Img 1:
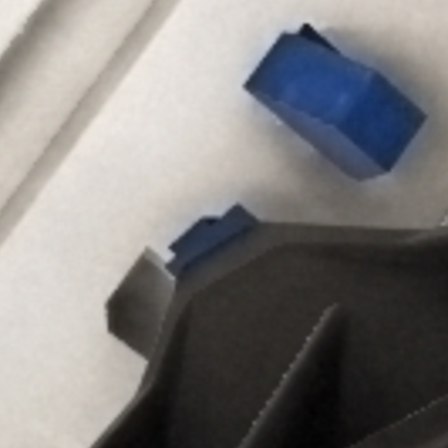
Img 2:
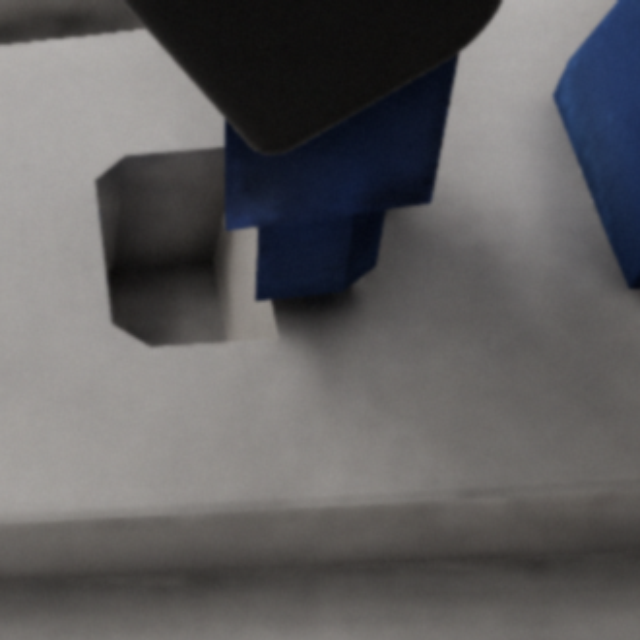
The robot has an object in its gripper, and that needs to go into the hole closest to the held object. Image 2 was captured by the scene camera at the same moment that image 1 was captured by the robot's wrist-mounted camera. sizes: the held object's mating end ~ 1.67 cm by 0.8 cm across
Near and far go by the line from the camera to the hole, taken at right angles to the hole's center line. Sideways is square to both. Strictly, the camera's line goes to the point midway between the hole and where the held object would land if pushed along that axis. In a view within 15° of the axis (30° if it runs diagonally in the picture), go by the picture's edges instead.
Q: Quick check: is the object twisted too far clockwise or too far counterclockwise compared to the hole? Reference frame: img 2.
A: clockwise

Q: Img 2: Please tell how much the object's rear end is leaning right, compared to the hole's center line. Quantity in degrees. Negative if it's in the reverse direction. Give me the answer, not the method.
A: -12

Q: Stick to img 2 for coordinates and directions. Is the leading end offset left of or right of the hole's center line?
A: Right

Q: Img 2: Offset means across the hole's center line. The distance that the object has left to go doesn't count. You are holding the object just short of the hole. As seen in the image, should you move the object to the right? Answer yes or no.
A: No

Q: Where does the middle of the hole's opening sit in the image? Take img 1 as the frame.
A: (177, 326)

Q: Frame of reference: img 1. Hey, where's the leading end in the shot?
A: (229, 271)

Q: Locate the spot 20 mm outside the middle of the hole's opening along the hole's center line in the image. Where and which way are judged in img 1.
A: (252, 359)

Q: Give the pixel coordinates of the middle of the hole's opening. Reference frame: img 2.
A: (180, 242)

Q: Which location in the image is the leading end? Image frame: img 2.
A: (316, 210)

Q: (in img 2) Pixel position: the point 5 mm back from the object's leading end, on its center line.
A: (321, 152)

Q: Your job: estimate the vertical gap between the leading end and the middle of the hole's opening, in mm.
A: 2 mm

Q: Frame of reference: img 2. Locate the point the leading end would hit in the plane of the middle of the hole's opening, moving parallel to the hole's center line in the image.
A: (308, 235)

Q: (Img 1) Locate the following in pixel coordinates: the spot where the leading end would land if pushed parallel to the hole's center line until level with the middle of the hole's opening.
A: (221, 268)

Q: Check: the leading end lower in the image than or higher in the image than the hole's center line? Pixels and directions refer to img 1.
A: Higher

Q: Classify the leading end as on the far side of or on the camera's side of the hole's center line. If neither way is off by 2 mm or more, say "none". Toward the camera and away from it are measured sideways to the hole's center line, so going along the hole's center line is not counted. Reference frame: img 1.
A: Far side
